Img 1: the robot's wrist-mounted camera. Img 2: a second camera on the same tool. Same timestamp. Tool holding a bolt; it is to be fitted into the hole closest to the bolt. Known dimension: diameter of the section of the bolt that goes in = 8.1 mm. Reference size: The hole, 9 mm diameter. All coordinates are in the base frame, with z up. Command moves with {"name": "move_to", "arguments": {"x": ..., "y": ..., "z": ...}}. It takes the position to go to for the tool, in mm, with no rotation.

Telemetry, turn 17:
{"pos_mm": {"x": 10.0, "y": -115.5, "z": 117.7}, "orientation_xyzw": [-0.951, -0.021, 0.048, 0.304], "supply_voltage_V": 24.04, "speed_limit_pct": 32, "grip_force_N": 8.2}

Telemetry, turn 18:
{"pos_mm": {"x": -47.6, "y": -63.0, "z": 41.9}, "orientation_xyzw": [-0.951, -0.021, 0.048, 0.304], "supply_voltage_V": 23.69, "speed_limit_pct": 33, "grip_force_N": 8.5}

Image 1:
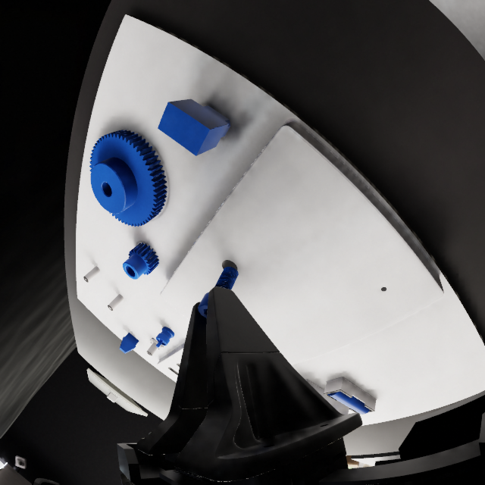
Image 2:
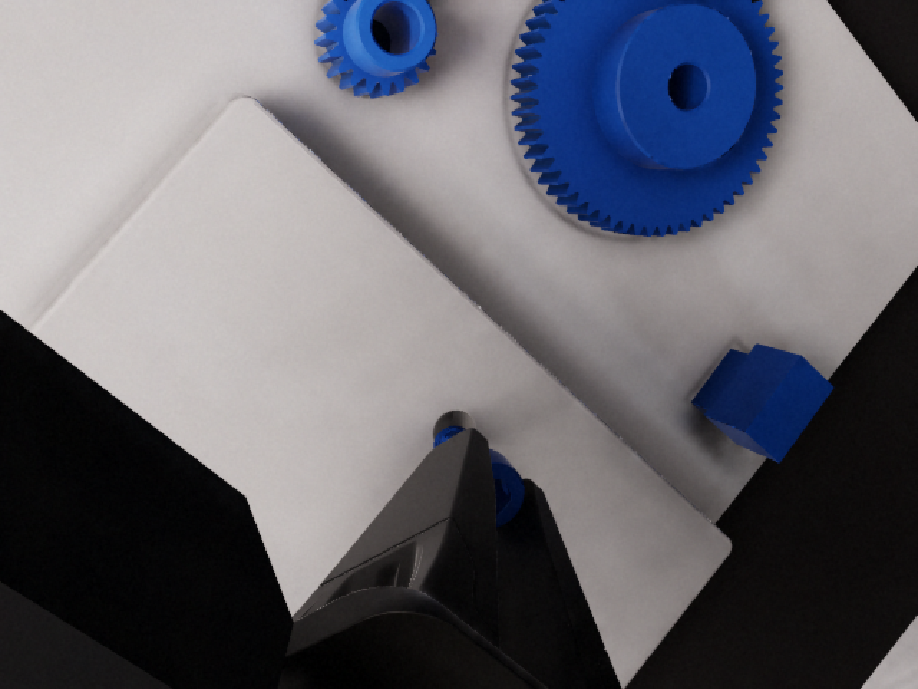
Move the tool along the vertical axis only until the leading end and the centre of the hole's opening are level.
{"name": "move_to", "arguments": {"x": -47.6, "y": -63.0, "z": 39.8}}
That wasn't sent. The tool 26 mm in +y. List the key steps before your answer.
Now at {"x": -47.6, "y": -63.0, "z": 41.9}
Move by {"x": 0.0, "y": 26.0, "z": 0.0}
x: -47.6 + 0.0 = -47.6
y: -63.0 + 26.0 = -37.0
z: 41.9 + 0.0 = 41.9
So: {"name": "move_to", "arguments": {"x": -47.6, "y": -37.0, "z": 41.9}}
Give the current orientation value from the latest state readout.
[-0.951, -0.021, 0.048, 0.304]
